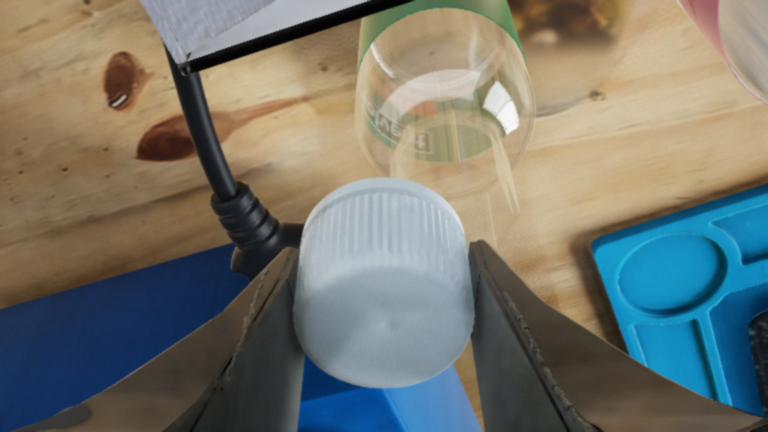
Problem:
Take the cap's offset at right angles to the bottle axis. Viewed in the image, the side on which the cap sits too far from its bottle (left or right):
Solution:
Left

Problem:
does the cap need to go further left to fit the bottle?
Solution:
no
